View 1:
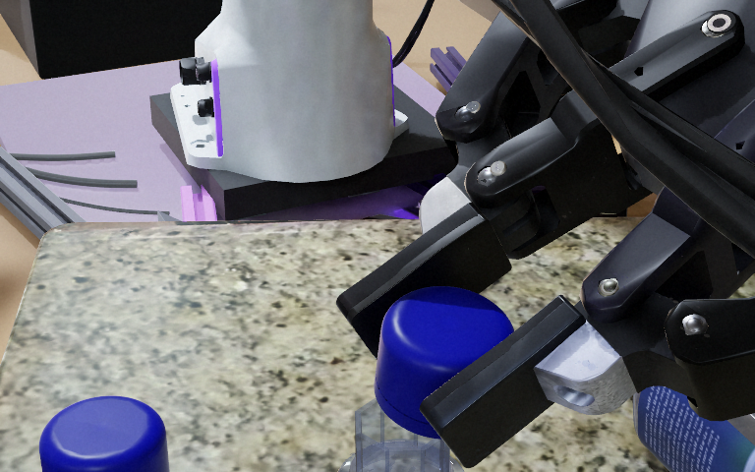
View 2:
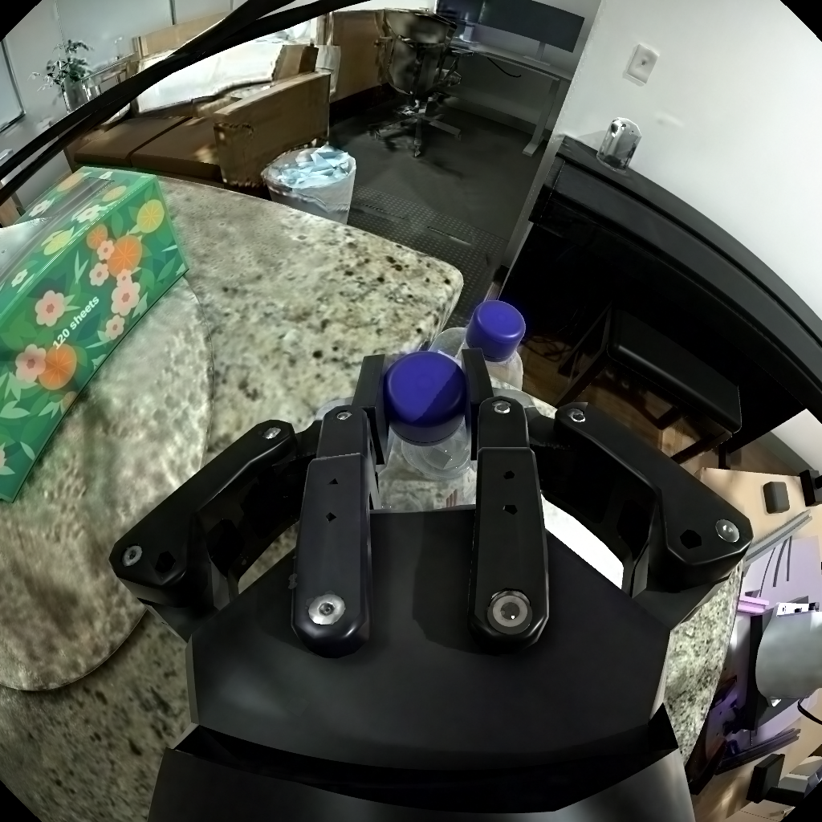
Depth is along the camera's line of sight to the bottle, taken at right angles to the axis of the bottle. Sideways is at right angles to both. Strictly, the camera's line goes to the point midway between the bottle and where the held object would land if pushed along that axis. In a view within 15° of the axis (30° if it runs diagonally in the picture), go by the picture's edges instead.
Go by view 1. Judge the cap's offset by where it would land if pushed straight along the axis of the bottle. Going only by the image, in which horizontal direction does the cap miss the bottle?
Rightward

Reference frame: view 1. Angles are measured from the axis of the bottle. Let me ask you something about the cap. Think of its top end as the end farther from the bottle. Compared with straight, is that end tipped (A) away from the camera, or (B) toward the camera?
B

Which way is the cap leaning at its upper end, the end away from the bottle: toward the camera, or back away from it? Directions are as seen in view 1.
Toward the camera

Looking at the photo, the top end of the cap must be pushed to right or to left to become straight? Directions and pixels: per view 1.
left

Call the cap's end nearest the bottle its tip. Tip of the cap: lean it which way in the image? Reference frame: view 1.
Right

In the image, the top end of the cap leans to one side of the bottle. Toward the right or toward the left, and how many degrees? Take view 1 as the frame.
Toward the right, 5.5°

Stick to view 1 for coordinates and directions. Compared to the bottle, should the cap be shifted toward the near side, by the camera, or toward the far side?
Toward the far side, 12.2 mm.

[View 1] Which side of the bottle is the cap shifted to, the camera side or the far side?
The camera side, 12.2 mm.

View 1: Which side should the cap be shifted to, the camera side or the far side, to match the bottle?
The far side, 12.2 mm.
